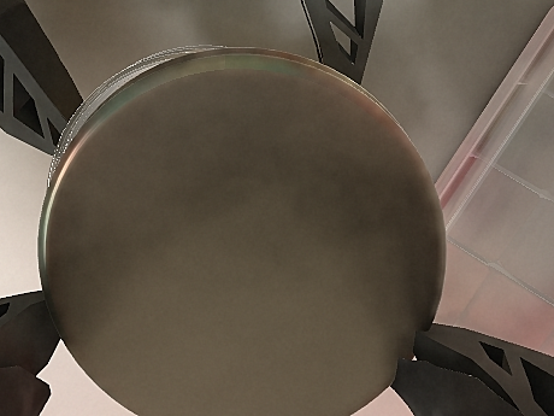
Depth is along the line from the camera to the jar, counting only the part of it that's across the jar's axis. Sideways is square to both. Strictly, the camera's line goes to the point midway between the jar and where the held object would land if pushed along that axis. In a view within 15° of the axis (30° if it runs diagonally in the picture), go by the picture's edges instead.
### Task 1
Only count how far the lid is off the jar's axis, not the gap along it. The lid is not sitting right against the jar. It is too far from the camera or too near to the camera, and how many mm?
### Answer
Too near to the camera, by 6.4 mm.
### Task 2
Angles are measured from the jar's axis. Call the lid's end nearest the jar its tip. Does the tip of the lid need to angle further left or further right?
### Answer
Further right
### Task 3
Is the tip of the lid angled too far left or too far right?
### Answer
Too far left
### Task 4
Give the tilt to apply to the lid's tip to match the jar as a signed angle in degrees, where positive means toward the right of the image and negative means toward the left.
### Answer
+10°
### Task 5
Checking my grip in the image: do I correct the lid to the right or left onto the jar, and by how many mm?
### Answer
Left, 11.3 mm
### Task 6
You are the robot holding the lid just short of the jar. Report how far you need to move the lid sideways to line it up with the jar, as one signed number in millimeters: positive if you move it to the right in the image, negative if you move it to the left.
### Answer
-11.3 mm
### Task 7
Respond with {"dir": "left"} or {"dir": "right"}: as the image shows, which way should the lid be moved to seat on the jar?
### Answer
{"dir": "left"}
